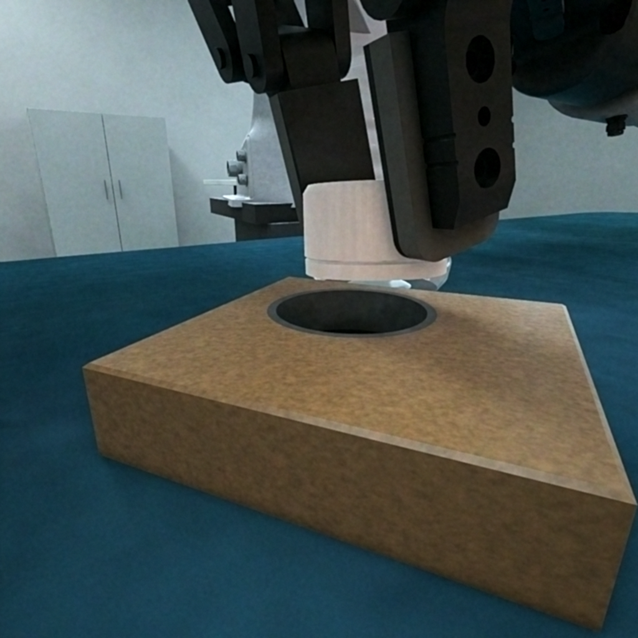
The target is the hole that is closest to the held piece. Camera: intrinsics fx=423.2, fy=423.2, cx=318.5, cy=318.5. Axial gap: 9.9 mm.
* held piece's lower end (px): (374, 273)
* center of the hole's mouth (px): (350, 308)
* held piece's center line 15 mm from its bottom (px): (375, 207)
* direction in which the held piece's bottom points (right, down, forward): [0.03, 0.97, 0.26]
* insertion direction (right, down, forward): [0.00, 0.95, 0.32]
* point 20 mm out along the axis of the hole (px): (352, 228)
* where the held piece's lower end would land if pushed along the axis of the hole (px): (373, 313)
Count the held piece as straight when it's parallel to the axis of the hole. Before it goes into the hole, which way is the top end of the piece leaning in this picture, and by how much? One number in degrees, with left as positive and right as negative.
2°
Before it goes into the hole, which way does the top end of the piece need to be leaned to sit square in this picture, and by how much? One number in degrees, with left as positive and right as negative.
-2°
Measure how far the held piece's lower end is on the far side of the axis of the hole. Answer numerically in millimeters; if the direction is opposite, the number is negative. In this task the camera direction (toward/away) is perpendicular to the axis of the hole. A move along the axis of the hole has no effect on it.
-3.2
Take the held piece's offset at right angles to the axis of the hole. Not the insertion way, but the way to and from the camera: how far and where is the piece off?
3.2 mm too close to the camera
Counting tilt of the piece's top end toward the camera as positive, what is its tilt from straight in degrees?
-3°
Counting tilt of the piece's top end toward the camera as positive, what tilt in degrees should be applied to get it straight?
3°
